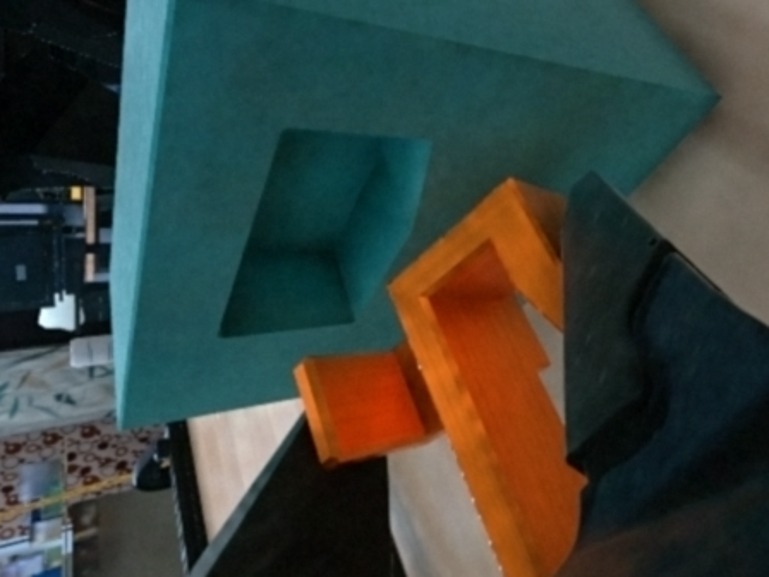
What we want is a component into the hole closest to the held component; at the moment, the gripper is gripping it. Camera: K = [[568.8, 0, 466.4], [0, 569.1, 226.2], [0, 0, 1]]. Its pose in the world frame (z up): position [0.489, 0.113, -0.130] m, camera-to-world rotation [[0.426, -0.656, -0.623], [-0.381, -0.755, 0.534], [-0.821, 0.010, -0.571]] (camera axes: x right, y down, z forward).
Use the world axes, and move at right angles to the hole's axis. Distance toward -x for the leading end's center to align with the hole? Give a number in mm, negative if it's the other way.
7.8
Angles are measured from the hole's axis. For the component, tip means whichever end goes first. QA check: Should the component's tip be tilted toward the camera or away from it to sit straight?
The tip should be tilted 4° away from the camera.
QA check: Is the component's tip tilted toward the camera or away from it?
The tip is tilted 4° toward the camera.
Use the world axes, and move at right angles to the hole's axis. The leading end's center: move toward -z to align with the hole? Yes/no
no
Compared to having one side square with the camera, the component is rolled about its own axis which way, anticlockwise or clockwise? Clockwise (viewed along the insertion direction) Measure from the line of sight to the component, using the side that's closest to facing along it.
anticlockwise
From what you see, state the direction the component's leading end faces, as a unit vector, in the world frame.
[0.08, 0.99, 0.07]
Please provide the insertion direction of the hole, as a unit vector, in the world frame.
[0.05, 1.00, 0.00]
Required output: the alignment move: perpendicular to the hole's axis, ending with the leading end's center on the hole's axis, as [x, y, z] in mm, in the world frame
[-7.8, 0.4, 13.1]
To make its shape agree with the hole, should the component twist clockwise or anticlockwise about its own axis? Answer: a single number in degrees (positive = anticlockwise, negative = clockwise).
18
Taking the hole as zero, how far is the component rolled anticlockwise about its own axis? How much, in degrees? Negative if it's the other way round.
-18
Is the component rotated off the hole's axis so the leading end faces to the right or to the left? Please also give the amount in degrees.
left, 2°
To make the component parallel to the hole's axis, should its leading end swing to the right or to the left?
right
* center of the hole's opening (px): x=328, y=251
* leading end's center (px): x=438, y=287
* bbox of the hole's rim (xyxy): [220, 130, 430, 338]
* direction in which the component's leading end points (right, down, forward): [-0.40, -0.80, 0.44]
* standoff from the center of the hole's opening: 13.7 mm
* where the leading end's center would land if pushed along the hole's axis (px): x=412, y=222
